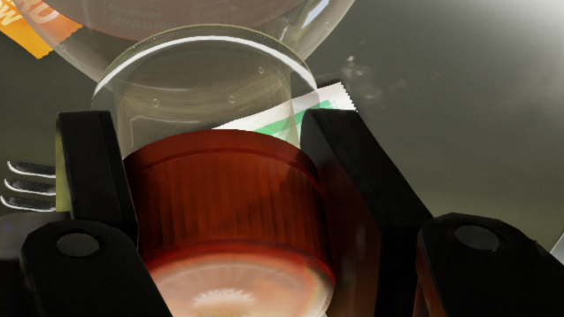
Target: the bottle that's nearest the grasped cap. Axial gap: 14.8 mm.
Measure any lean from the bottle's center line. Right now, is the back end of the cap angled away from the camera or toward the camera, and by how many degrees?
Away from the camera, 9 degrees
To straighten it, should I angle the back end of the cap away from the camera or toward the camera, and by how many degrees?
Toward the camera, 9 degrees
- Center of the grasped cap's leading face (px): x=209, y=194
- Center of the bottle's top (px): x=204, y=119
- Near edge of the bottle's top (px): x=195, y=31
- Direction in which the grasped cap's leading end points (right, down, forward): [0.00, -0.77, 0.63]
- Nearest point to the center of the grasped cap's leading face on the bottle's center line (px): x=213, y=194
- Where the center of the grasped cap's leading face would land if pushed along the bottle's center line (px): x=201, y=119
